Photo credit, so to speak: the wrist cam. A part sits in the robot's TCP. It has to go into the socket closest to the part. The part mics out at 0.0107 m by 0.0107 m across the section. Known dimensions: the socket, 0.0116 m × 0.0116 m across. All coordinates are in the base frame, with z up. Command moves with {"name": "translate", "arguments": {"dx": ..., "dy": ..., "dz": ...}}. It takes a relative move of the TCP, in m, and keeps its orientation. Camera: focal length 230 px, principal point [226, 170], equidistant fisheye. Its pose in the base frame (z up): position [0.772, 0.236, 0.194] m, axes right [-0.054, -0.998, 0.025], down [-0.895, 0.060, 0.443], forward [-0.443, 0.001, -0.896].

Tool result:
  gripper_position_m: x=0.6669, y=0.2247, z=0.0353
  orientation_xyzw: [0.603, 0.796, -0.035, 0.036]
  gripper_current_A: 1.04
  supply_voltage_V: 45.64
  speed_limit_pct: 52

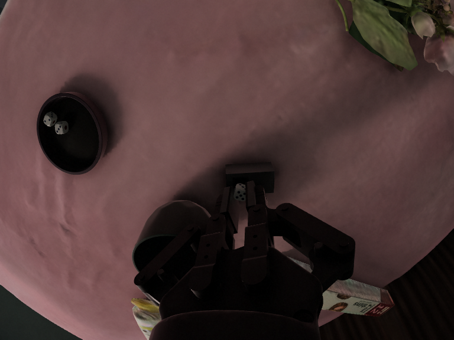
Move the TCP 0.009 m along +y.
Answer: {"name": "translate", "arguments": {"dx": 0.0000, "dy": 0.0090, "dz": 0.0000}}
